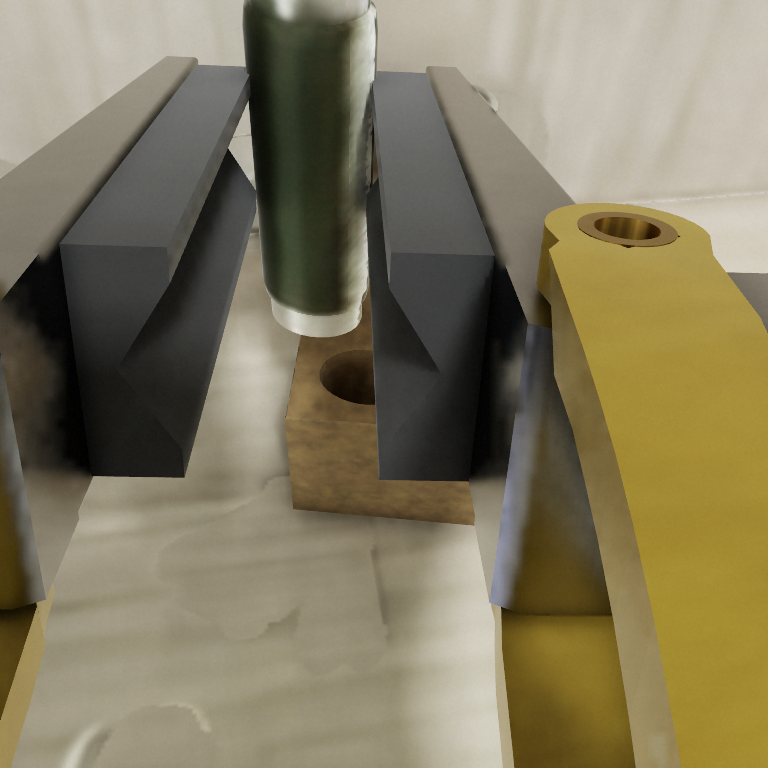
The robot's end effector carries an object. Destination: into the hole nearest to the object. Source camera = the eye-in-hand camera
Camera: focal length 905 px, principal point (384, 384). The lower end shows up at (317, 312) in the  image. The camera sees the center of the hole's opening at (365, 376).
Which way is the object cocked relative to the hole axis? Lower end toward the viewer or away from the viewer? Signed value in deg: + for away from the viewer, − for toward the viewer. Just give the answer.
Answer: -2
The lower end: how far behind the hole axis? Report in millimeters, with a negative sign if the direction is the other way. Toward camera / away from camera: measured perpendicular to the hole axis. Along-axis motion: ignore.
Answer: -6.4
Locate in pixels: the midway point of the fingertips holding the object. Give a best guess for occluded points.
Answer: (311, 146)
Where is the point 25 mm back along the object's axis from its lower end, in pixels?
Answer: (314, 193)
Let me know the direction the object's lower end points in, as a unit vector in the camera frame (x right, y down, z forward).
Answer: [-0.04, 0.64, 0.76]
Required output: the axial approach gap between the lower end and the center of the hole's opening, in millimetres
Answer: 25.7
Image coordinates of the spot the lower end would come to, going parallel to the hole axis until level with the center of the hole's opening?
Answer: (320, 402)
